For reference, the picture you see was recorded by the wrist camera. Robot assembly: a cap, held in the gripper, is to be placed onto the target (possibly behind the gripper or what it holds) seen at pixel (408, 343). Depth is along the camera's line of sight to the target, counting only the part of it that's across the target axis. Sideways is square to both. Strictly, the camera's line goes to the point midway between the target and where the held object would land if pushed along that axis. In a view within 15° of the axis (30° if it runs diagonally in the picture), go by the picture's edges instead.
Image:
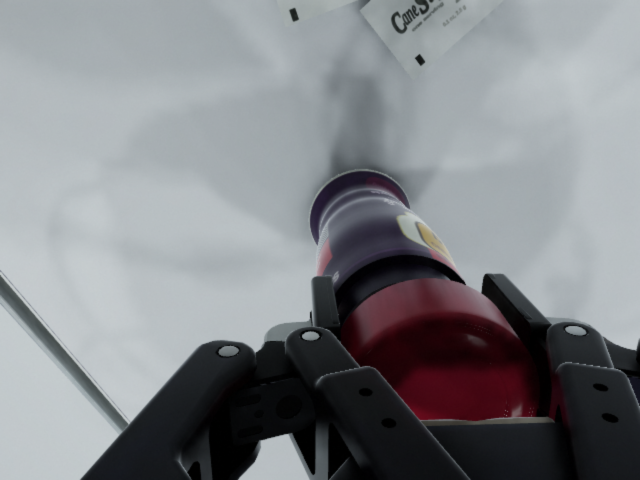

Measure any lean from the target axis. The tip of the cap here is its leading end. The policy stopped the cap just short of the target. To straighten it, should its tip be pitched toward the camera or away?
Its tip should be pitched toward the camera.

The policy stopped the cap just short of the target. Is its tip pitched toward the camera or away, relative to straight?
Its tip is pitched away from the camera.

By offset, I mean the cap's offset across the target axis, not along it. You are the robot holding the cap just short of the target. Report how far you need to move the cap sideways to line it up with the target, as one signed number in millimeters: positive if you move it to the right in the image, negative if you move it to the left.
-2 mm

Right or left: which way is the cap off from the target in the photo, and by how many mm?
Right, 2 mm

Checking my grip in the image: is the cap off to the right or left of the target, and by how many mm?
Right, 2 mm
